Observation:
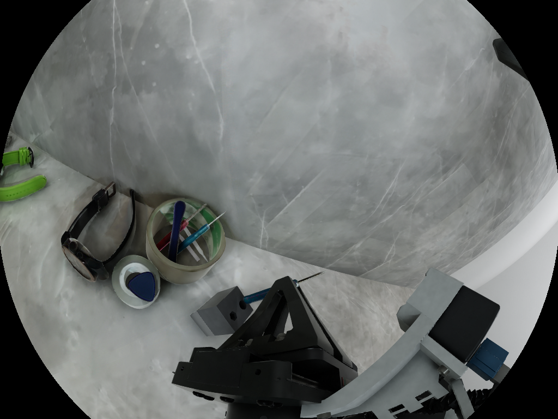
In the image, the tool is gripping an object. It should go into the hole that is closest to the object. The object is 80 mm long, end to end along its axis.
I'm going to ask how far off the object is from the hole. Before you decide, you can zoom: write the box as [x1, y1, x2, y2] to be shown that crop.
[210, 260, 310, 360]
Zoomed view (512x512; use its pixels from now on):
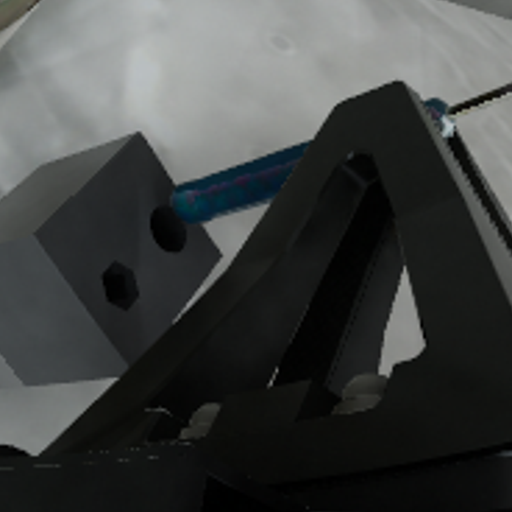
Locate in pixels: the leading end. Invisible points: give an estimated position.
(178, 206)
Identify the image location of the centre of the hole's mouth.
(168, 229)
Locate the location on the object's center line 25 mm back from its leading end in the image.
(291, 170)
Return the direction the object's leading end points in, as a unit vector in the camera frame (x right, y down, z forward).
[-0.84, 0.46, 0.30]
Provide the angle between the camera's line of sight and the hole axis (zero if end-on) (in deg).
48.2
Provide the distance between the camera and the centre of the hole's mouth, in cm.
18.4 cm
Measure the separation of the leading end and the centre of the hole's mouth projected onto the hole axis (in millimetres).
1
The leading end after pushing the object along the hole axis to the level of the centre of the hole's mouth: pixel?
(174, 207)
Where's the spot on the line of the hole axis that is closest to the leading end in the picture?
(173, 228)
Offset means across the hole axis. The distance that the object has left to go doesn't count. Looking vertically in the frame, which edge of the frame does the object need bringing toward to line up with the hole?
The bottom edge
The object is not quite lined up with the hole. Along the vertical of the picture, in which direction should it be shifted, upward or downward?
Downward
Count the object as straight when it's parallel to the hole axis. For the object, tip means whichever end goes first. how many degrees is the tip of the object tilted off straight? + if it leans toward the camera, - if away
+3.5°
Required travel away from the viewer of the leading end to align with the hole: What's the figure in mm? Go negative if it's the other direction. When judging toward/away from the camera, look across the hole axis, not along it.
-3
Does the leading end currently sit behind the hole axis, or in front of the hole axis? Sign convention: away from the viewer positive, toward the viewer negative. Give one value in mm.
3
